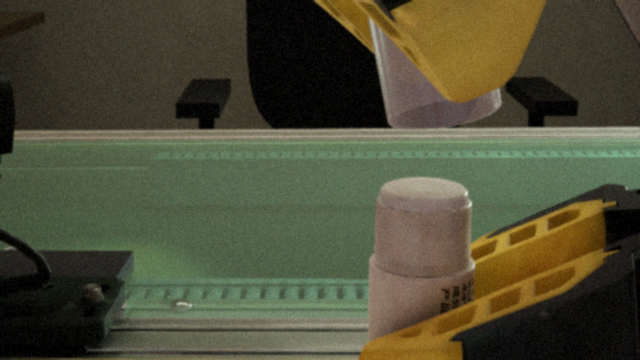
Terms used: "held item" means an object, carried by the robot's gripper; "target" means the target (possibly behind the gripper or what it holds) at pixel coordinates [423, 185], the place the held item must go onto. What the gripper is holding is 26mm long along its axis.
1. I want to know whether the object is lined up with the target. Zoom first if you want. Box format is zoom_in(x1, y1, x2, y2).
zoom_in(350, 30, 570, 250)
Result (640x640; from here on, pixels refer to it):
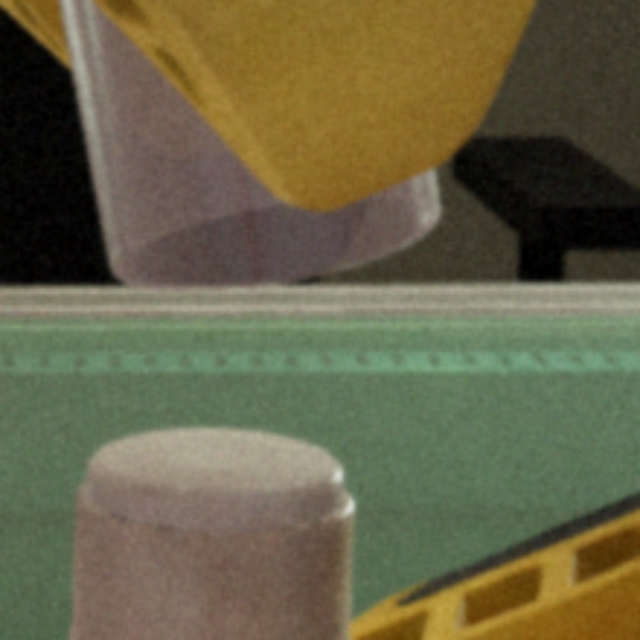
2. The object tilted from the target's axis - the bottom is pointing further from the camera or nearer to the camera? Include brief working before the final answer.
If it were straight, the object would be seen about 80° from end-on
It's seen about 76° from end-on
Its top leans 80 - 76 = 4° nearer to the camera, so its bottom points further from the camera
Final answer: further
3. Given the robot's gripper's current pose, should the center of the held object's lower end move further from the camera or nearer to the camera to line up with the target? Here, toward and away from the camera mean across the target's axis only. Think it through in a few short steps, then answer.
Bottom at [274, 242], target at [214, 451]
Gap along the axis ≈ 18.6 mm
Pushed straight on, it lands at [268, 478]
Its miss has a component of 26.3 px nearer to the camera
Scale that way ≈ 3.17 px/mm
Offset = 26.3 / 3.17 = 8.3 mm
Final answer: further
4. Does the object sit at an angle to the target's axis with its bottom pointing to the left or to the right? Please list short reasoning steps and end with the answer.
Bottom at [274, 242]
10 mm back along its center line: [253, 115]
If it were straight, that would be at [277, 112]
The difference has a component of 24.5 px to the left
At about 13.33 px/mm, that's 24.5 / 13.33 = 1.8 mm
Its top leans asin(1.8 / 10) = 10° that way, so its bottom points to the right
Final answer: right
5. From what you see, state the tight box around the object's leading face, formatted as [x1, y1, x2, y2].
[110, 195, 441, 294]
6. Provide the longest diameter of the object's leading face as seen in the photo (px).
336 px
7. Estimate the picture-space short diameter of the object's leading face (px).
81 px
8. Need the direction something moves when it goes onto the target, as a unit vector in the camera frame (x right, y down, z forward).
[0.00, 0.97, 0.24]
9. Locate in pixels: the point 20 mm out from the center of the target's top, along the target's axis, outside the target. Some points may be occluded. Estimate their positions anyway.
[219, 205]
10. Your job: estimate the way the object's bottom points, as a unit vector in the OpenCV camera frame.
[0.19, 0.94, 0.28]
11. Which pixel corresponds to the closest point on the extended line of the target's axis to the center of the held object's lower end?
[218, 223]
